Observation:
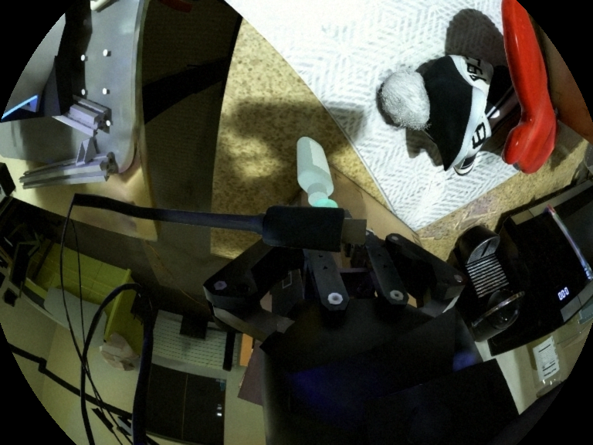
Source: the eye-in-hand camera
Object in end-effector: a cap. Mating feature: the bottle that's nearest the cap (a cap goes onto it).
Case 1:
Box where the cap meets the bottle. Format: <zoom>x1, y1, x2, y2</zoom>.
<zoom>260, 150, 360, 250</zoom>
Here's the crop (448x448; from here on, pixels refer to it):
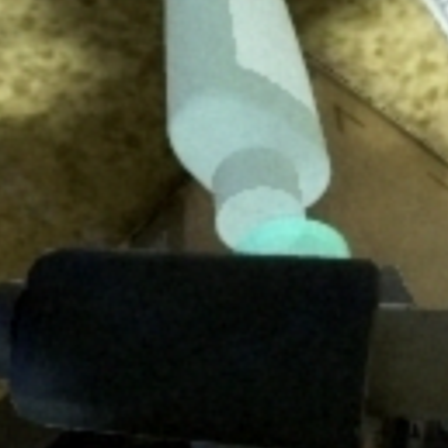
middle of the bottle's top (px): (261,222)
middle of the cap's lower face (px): (289,262)
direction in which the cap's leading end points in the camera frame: [-0.02, -0.73, 0.68]
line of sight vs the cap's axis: 44.0 degrees
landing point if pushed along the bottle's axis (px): (282,218)
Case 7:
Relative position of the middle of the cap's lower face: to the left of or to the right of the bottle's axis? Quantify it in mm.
4.3 mm right
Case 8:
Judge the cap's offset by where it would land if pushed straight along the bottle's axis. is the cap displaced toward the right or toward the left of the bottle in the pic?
toward the right
